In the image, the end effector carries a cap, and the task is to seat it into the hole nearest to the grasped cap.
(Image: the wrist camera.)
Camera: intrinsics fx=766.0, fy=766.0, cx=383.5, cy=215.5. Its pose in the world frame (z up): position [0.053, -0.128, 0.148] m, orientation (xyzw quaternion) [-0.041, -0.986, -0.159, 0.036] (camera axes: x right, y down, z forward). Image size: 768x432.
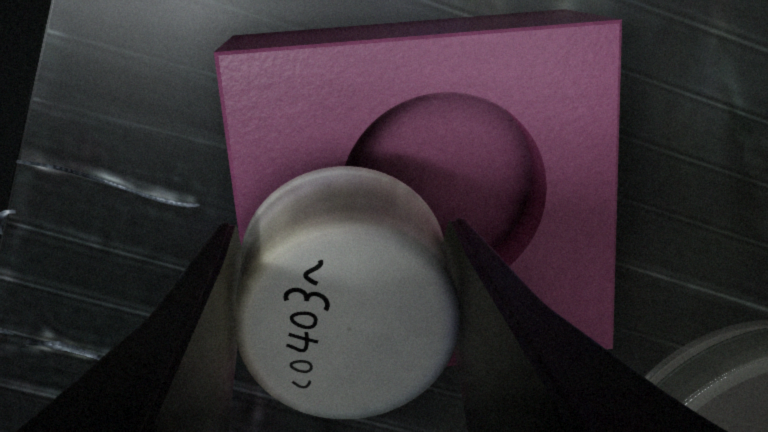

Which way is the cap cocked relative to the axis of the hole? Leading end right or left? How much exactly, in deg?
right, 1°
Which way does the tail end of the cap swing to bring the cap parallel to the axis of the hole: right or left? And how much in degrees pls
right, 1°
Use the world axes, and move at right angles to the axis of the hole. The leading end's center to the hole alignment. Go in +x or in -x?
-x
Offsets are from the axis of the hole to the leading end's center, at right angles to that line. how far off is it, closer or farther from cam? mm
farther, 4.8 mm
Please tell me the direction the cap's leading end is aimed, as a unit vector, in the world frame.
[-0.01, -0.08, -1.00]
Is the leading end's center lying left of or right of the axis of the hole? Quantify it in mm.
left, 23.1 mm
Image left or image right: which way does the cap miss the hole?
Image left
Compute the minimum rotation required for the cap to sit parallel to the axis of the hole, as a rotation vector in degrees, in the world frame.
[5, 0, 0]
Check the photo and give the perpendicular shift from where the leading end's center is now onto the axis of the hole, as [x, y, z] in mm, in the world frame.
[-21.7, -9.5, 0.0]
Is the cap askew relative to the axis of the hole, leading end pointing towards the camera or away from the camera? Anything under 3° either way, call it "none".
towards
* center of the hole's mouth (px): (444, 196)
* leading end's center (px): (344, 262)
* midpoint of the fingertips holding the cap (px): (337, 233)
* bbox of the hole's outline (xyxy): [339, 92, 546, 292]
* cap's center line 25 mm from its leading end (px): (349, 327)
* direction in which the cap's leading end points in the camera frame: [-0.08, -0.39, 0.92]
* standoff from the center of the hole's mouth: 6.8 mm
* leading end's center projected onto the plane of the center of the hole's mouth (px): (342, 249)
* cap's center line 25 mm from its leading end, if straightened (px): (349, 316)
